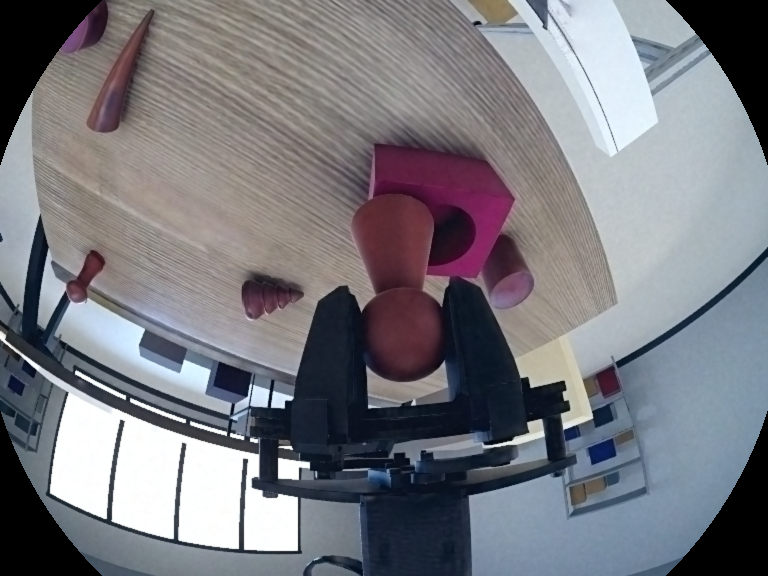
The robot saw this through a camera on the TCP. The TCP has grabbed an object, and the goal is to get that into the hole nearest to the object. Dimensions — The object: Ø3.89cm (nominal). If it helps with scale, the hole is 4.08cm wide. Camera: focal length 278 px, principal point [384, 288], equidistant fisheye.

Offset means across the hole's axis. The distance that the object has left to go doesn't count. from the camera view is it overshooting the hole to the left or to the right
to the left

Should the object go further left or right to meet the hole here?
right

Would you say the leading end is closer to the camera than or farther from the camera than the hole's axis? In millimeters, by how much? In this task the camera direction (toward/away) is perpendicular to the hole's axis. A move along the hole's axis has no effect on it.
Closer, 13.4 mm

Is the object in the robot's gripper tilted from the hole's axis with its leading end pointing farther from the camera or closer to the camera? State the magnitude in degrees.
Closer, 1 deg

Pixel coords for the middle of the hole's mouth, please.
[437, 237]

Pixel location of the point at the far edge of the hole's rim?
[440, 265]

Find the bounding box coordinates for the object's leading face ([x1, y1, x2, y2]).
[350, 192, 433, 257]

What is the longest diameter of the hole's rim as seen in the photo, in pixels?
80 px

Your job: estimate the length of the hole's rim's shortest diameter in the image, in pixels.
60 px

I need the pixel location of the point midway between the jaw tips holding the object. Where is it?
[400, 298]

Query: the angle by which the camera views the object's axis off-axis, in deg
39 deg

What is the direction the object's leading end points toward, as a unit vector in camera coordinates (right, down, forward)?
[-0.04, -0.78, 0.63]

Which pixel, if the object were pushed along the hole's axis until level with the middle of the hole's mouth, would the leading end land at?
[392, 224]

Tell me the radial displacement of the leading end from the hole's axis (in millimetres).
24.6 mm
